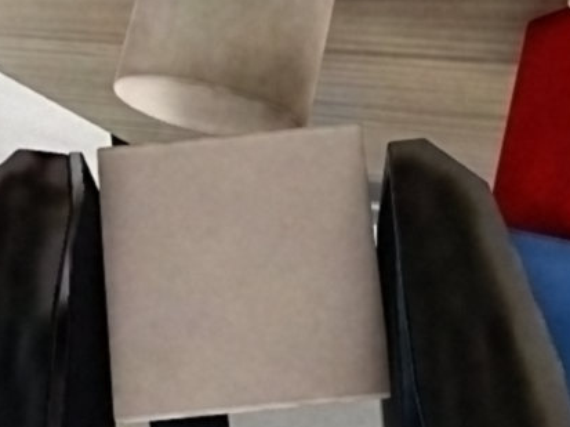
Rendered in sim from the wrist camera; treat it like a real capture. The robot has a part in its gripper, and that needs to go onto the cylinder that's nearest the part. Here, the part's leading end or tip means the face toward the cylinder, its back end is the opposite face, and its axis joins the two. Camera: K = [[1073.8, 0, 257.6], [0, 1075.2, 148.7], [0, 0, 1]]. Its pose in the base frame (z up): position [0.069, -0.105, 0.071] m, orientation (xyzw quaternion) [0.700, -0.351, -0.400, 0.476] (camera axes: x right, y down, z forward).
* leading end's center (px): (241, 187)
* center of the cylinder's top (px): (208, 113)
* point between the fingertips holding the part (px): (241, 190)
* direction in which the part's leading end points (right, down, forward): [-0.09, -0.97, 0.22]
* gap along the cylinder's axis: 13.2 mm
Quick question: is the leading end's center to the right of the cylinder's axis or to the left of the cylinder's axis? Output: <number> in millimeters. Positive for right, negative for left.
7.1
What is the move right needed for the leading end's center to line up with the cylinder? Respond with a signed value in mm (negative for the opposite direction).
-7.1
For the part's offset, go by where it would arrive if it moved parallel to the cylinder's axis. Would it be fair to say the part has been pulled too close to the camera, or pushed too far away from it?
pulled
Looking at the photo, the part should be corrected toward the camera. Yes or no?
No
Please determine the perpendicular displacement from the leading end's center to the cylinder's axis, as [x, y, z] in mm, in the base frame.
[-17.8, 0.6, 0.0]
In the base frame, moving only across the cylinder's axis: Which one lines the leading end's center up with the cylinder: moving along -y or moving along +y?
+y
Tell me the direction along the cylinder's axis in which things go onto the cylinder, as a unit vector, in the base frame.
[0.00, 0.00, -1.00]
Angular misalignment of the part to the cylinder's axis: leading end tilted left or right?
left
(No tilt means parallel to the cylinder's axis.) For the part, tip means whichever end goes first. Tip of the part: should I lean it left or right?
Right.
